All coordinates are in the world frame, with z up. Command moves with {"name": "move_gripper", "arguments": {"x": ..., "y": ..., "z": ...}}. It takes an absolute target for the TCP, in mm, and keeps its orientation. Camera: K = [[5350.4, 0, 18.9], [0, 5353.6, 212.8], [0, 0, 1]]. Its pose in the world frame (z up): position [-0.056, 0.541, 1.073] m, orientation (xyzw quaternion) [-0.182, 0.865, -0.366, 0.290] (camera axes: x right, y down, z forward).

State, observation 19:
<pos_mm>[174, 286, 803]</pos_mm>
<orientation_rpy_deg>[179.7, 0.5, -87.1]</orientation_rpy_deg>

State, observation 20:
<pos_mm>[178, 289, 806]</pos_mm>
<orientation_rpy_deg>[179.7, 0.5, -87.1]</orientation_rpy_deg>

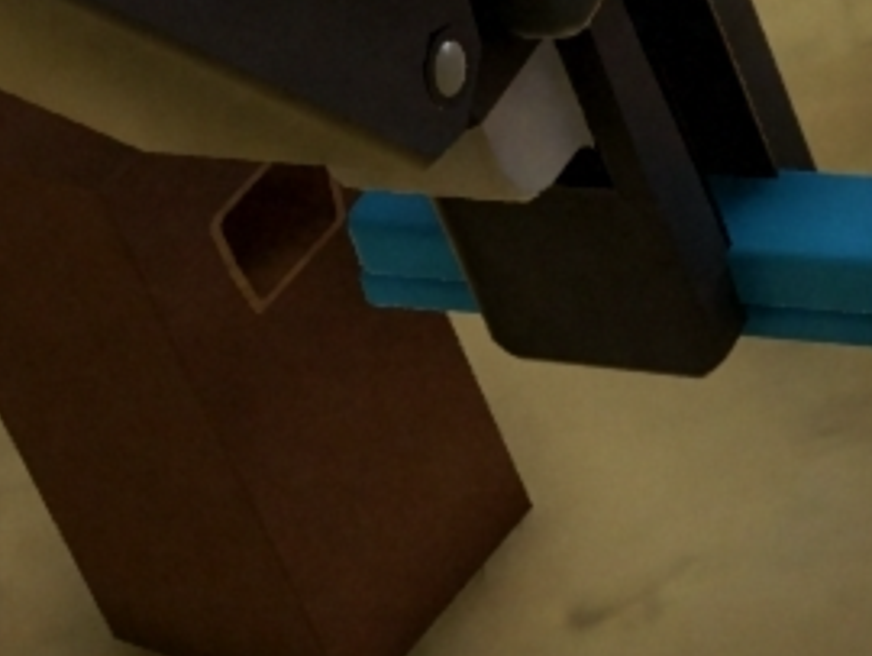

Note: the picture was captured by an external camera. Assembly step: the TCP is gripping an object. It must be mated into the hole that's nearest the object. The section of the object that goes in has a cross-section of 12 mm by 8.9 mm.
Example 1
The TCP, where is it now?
[178, 289, 806]
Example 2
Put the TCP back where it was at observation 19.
{"name": "move_gripper", "arguments": {"x": 174, "y": 286, "z": 803}}
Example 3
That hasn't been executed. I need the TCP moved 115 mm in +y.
{"name": "move_gripper", "arguments": {"x": 178, "y": 404, "z": 806}}
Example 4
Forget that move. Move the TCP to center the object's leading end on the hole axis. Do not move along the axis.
{"name": "move_gripper", "arguments": {"x": 178, "y": 292, "z": 808}}
